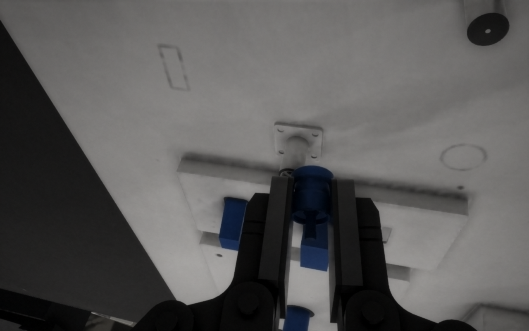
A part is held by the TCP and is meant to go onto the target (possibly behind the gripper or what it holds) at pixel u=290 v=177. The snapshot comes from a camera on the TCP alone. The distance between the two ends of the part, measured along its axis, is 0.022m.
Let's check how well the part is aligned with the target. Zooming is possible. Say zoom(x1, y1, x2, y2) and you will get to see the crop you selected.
zoom(240, 110, 370, 240)
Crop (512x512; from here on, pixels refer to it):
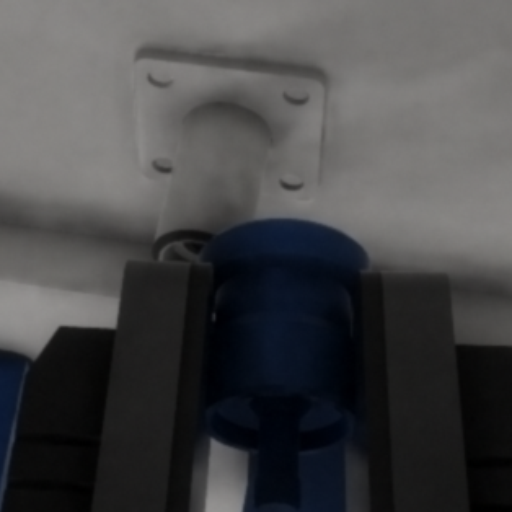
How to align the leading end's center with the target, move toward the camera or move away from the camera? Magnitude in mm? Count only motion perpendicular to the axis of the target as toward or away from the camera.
Away, 6 mm
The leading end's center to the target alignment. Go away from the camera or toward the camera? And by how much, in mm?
Away, 6 mm
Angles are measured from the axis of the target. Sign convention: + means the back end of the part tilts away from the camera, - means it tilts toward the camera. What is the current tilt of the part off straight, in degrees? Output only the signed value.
+6
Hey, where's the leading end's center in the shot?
(283, 259)
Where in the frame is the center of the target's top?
(197, 264)
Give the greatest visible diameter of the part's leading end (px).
172 px
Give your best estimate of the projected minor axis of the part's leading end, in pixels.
84 px
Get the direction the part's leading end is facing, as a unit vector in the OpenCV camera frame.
[0.08, -0.86, 0.51]
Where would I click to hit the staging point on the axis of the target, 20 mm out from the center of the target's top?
(152, 462)
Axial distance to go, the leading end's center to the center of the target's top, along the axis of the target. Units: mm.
2 mm
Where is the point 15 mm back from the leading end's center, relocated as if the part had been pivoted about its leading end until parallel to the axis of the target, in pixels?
(254, 412)
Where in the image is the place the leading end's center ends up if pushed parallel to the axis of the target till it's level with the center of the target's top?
(287, 239)
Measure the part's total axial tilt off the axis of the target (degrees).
10°
